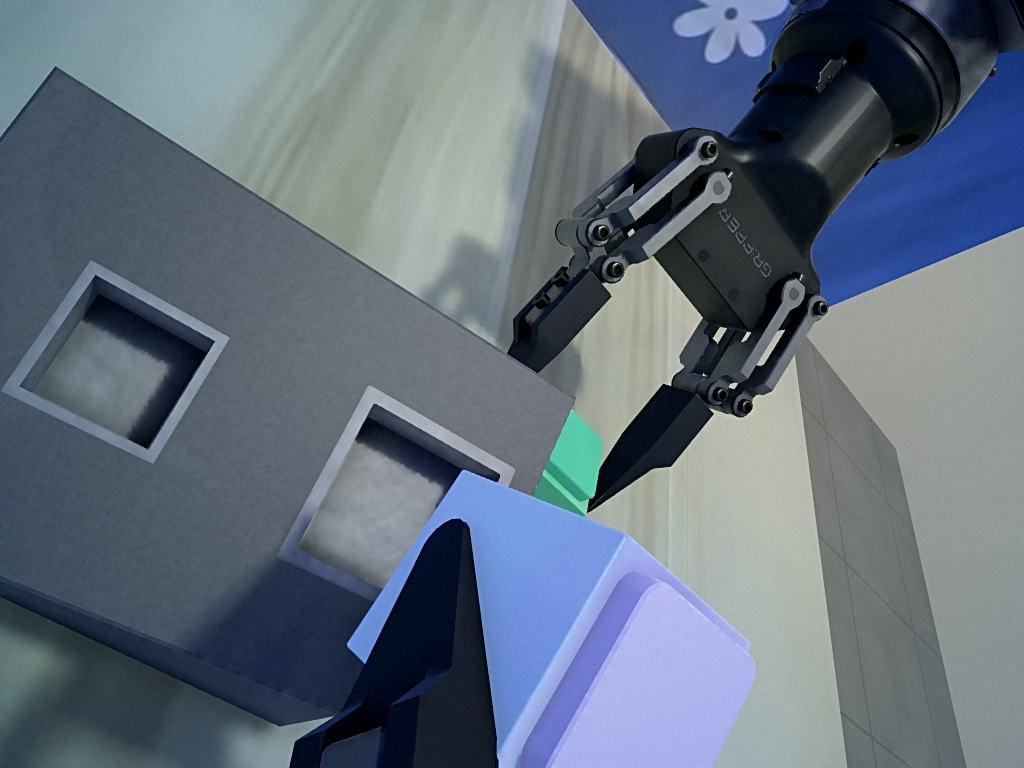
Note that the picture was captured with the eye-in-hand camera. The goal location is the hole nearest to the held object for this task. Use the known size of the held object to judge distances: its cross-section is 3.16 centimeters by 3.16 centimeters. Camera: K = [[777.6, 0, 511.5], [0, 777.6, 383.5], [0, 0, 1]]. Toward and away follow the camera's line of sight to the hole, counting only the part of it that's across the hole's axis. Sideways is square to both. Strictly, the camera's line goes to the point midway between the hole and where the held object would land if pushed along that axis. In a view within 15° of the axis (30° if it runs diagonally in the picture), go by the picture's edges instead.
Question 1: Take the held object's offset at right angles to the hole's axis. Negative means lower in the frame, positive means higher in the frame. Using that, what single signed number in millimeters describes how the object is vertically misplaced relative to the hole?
-11.6 mm
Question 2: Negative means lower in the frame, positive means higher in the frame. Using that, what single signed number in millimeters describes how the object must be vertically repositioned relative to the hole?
+11.6 mm
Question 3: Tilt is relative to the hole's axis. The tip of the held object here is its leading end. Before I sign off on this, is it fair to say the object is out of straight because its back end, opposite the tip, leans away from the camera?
Yes
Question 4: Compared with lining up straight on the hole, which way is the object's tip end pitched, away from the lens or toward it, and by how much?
Toward the lens, 12°
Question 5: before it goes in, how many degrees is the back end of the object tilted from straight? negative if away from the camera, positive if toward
-12°
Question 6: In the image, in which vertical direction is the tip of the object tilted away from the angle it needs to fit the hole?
Up
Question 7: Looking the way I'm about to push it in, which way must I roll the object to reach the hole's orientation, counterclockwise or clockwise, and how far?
Counterclockwise, 6°.
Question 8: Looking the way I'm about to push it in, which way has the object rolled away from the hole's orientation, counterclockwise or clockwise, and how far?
Clockwise, 6°.
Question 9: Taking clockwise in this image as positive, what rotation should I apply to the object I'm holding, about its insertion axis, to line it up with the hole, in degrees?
-6°
